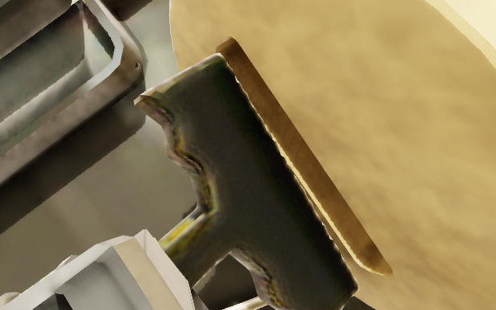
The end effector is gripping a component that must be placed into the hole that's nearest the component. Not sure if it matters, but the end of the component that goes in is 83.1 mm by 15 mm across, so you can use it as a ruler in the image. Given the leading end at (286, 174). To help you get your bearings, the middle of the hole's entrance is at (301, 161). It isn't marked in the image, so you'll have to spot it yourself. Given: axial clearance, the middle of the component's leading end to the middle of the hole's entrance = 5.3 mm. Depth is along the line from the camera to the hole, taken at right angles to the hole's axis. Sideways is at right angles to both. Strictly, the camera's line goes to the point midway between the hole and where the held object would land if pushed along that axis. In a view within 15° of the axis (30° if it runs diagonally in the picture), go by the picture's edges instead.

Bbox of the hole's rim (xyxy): [211, 30, 399, 280]
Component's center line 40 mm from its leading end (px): (182, 263)
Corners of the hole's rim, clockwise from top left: (229, 30), (399, 280), (360, 269), (211, 52)
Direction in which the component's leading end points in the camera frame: [0.74, -0.53, 0.43]
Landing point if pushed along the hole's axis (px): (298, 164)
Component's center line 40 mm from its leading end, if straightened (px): (180, 263)

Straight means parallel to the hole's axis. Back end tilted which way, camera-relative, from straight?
Toward the camera.

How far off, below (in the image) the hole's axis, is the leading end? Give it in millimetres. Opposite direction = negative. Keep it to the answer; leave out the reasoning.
+0.2

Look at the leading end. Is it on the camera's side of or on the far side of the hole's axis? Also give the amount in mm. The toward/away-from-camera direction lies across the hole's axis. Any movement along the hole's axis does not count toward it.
Far side, 2.7 mm

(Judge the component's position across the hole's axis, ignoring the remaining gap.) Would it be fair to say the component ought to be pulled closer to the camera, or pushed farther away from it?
pulled

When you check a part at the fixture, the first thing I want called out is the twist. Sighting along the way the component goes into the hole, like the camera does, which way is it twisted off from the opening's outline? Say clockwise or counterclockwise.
clockwise

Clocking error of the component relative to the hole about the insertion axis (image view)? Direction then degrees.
CW 6 deg
